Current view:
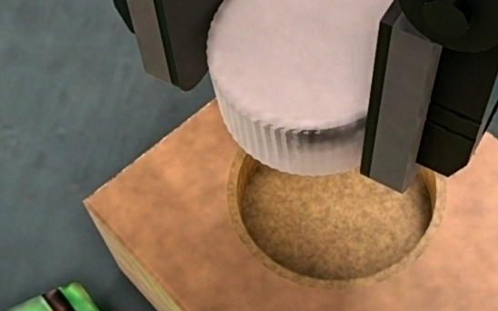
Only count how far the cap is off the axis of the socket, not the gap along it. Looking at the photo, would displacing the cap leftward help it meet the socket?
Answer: No
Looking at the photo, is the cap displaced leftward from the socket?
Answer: Yes
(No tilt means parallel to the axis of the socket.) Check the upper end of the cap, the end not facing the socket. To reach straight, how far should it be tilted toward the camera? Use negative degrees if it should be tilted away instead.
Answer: -3°
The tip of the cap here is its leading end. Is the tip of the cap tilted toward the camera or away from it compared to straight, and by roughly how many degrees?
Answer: Away from the camera, 3°
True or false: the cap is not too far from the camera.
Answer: False
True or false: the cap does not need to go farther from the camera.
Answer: True
